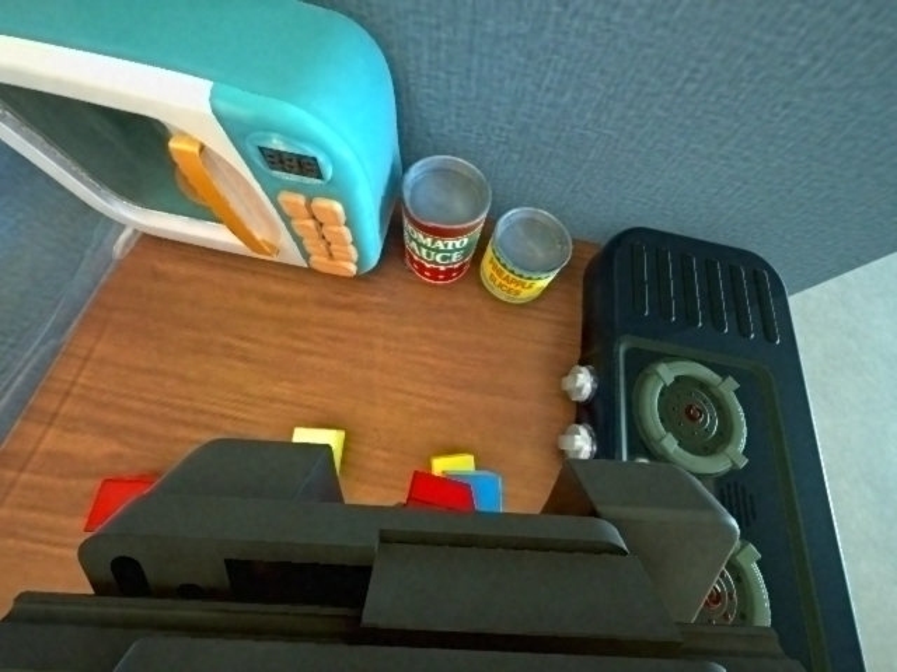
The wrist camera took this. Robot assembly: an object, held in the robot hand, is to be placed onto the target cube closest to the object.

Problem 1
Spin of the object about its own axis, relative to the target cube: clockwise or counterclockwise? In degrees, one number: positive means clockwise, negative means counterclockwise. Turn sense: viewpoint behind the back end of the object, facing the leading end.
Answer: 12
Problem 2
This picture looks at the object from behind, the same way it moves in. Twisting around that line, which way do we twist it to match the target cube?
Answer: Counterclockwise.
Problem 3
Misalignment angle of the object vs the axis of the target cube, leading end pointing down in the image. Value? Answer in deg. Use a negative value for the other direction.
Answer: -15
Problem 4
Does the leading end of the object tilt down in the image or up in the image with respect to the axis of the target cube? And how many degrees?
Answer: 15° up
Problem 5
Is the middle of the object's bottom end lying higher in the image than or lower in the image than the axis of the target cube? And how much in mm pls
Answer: 0.8 mm higher
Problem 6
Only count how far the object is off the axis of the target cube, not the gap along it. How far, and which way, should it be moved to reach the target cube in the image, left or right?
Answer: 19.9 mm right
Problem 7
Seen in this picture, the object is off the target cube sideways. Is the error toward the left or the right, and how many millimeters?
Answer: Toward the left, 19.9 mm
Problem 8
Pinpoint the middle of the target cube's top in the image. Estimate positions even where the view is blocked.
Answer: (473, 505)
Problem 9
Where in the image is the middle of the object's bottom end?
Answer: (435, 506)
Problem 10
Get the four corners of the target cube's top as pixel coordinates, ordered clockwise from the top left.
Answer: (446, 474), (501, 475), (502, 538), (444, 538)
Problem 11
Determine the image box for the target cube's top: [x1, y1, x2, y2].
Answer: [444, 474, 502, 538]
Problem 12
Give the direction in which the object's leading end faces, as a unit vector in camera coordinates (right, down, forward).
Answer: [-0.03, 0.05, 1.00]
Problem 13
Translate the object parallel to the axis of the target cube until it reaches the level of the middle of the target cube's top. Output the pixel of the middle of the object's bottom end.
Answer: (434, 504)
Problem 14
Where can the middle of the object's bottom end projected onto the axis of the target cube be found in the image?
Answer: (475, 507)
